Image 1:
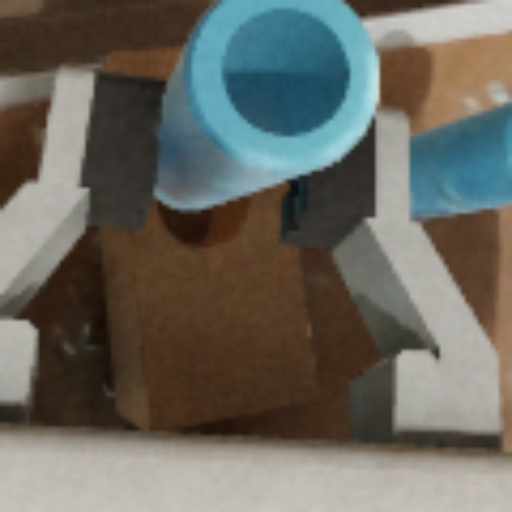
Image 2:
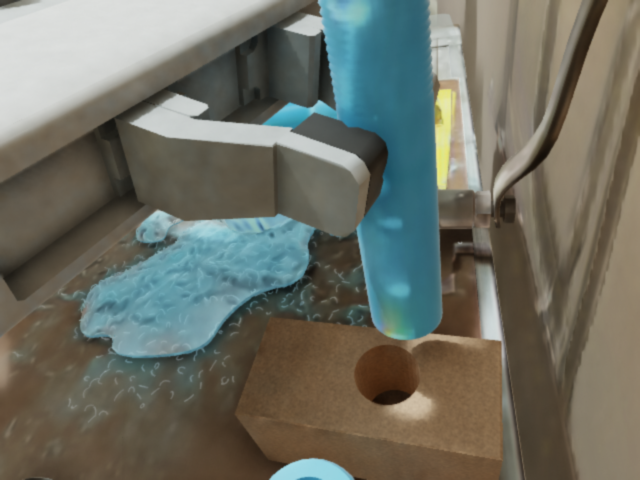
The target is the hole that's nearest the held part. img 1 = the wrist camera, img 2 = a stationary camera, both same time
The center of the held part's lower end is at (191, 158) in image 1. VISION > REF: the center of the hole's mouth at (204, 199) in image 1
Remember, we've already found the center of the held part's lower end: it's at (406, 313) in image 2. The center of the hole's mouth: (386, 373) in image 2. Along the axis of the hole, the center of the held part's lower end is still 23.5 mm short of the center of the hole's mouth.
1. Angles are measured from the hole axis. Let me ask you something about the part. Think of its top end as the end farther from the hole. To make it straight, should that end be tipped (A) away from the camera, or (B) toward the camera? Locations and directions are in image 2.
B
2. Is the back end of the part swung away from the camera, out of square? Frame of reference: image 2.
Yes
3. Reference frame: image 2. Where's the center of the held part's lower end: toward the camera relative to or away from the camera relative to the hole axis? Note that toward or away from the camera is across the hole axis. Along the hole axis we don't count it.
away
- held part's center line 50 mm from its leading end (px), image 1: (224, 128)
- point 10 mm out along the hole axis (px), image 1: (215, 194)
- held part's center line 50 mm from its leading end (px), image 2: (390, 166)
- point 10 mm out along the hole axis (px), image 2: (383, 357)
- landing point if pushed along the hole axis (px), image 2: (410, 354)
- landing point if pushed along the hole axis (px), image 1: (166, 172)
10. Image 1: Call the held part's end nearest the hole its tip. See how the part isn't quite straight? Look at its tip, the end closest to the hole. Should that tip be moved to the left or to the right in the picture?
Left
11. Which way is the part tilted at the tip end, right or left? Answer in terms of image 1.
Right
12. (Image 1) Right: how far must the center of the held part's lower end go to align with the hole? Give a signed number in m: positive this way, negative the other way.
0.0088
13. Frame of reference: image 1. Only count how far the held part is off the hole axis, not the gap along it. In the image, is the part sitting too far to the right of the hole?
No
